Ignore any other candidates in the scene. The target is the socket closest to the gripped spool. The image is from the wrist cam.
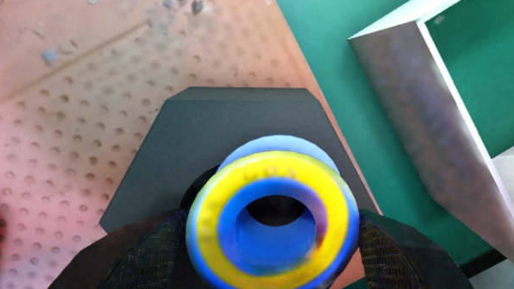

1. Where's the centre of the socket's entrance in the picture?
[244, 220]

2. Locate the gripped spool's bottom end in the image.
[277, 197]

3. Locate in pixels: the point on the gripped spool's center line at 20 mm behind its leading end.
[280, 236]

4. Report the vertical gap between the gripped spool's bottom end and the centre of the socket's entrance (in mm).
1.7 mm

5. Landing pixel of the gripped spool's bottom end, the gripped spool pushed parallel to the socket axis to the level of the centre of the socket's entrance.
[276, 194]

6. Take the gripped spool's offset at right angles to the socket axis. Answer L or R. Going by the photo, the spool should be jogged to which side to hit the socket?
L

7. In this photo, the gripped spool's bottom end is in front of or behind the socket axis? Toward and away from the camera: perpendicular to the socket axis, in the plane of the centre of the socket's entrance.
In front

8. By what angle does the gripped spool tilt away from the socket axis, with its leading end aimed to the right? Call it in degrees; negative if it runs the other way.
0
